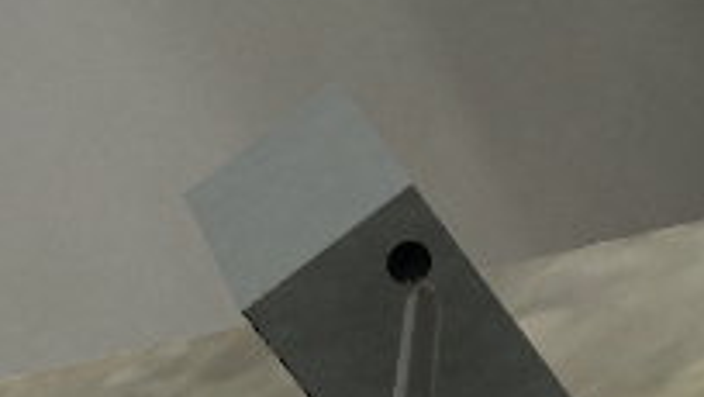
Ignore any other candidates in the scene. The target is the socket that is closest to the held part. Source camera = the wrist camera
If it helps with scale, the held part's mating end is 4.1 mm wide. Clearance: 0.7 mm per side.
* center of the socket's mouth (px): [409, 263]
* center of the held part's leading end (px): [425, 287]
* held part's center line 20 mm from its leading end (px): [419, 343]
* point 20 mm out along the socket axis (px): [446, 317]
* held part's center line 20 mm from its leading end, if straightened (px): [464, 345]
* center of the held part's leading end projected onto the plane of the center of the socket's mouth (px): [408, 263]

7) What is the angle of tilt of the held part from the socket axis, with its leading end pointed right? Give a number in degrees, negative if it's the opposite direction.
14.2

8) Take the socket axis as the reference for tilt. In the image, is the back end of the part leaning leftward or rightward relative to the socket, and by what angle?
Leftward, 14.2°
